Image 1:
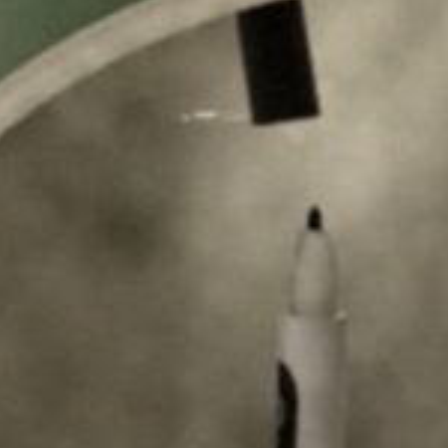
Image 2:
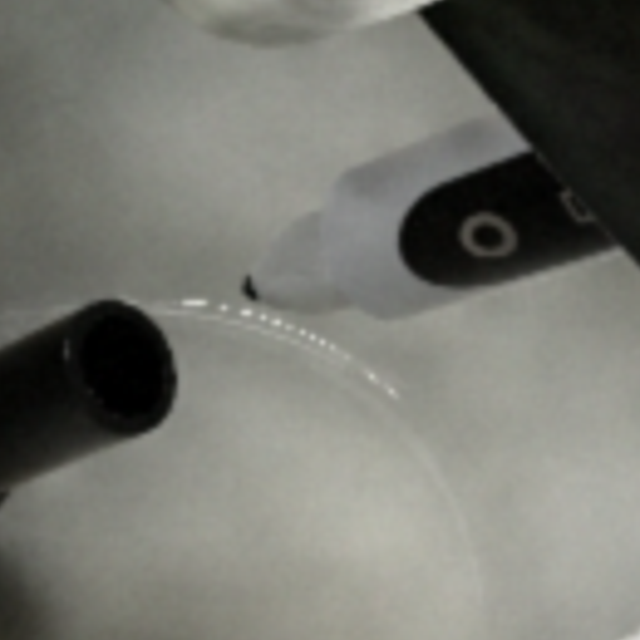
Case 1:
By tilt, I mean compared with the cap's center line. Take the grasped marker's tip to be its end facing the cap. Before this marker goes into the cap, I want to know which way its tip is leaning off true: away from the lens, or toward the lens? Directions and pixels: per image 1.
Away from the lens
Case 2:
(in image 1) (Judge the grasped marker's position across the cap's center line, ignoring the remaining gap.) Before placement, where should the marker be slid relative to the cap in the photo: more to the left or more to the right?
It should be slid more to the left.
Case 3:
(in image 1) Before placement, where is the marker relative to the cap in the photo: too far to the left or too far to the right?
It's too far to the right.
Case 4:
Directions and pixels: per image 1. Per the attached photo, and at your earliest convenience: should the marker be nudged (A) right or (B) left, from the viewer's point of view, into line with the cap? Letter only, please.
B
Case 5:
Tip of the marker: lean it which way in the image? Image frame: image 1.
Left
